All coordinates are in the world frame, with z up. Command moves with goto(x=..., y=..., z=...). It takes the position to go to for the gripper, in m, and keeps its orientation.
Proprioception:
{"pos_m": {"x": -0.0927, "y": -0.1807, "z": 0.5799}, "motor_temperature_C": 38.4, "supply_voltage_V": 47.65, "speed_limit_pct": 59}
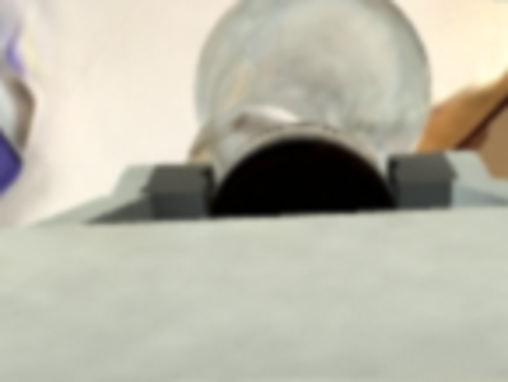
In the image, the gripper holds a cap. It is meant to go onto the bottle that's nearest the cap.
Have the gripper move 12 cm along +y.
goto(x=-0.0927, y=-0.0607, z=0.5799)
